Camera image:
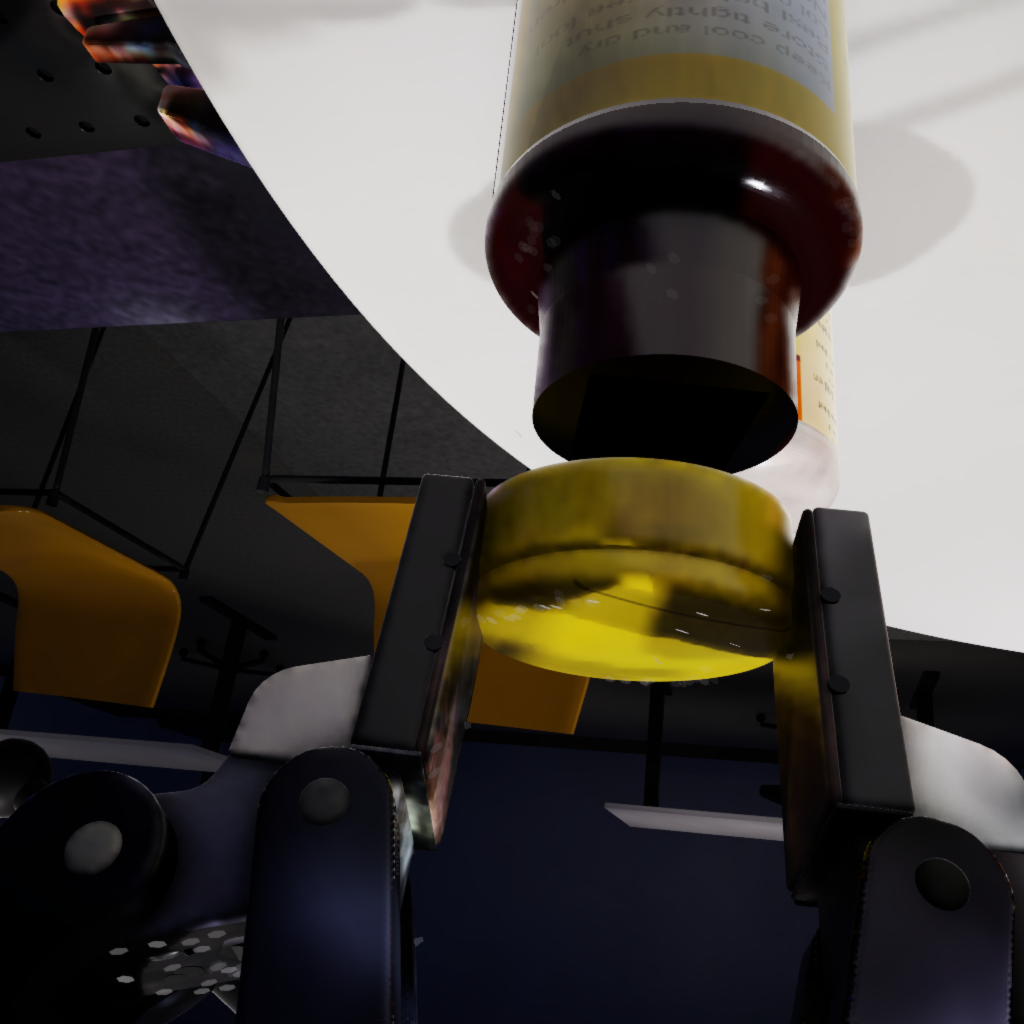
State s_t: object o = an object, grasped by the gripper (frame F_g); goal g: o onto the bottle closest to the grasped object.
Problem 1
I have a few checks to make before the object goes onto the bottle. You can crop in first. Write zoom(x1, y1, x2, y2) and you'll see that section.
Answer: zoom(380, 100, 1000, 720)
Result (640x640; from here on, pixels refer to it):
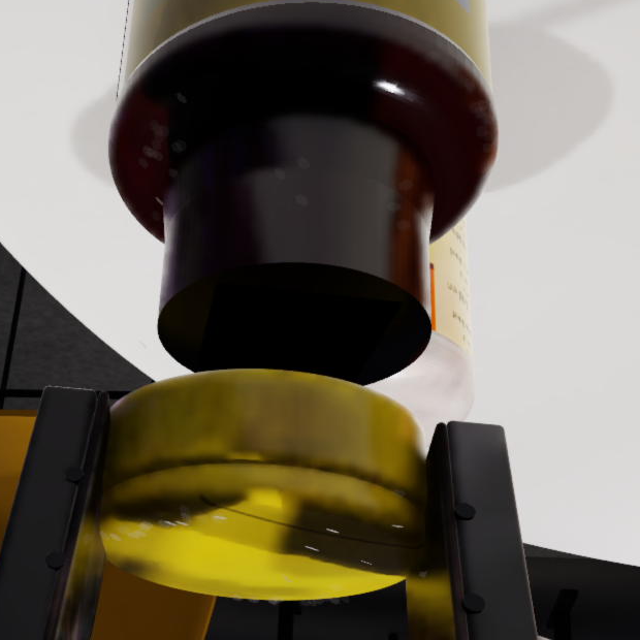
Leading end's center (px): (259,443)
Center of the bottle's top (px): (291,336)
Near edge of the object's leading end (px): (260,368)
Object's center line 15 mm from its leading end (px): (255,558)
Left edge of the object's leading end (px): (102,438)
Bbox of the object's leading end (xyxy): [101, 368, 425, 499]
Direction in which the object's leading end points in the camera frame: [0.09, -0.91, 0.41]
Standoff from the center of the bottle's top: 10.8 mm
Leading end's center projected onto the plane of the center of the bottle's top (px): (263,366)
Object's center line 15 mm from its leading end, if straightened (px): (254,559)
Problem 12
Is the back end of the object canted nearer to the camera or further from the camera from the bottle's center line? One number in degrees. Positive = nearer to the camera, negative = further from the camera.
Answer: 1
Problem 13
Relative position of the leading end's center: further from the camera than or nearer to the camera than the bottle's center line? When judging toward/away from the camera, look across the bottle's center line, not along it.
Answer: Further
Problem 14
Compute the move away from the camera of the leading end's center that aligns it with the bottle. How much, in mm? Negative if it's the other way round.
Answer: -8.3
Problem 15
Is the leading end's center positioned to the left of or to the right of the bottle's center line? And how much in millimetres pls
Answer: Left, 3.3 mm
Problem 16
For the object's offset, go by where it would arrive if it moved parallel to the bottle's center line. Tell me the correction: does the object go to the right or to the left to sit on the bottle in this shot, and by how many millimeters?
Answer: To the right, 3.3 millimeters
